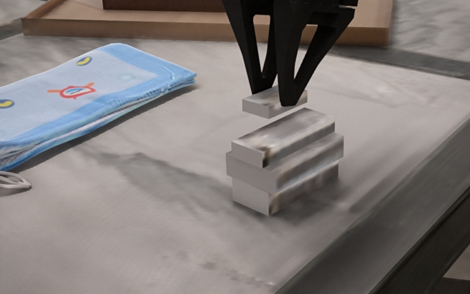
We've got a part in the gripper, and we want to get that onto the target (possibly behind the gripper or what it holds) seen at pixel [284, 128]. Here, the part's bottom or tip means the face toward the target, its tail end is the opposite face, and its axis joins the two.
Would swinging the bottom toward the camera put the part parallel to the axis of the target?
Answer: no
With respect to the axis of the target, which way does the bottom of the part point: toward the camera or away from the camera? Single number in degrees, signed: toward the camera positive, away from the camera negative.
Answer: 2
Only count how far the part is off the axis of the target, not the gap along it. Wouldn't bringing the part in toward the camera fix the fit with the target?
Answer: Yes
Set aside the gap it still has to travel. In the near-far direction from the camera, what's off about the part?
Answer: It's too far from the camera.
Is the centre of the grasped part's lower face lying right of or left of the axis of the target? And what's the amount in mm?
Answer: left, 6 mm
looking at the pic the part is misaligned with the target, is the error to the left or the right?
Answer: to the left
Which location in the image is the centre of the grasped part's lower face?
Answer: (275, 106)
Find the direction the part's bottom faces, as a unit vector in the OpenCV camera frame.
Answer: [0.03, 0.92, 0.40]
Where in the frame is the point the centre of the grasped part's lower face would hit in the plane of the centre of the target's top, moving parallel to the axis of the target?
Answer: (275, 122)
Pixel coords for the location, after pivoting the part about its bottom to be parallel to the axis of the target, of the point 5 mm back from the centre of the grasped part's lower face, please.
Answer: (275, 100)
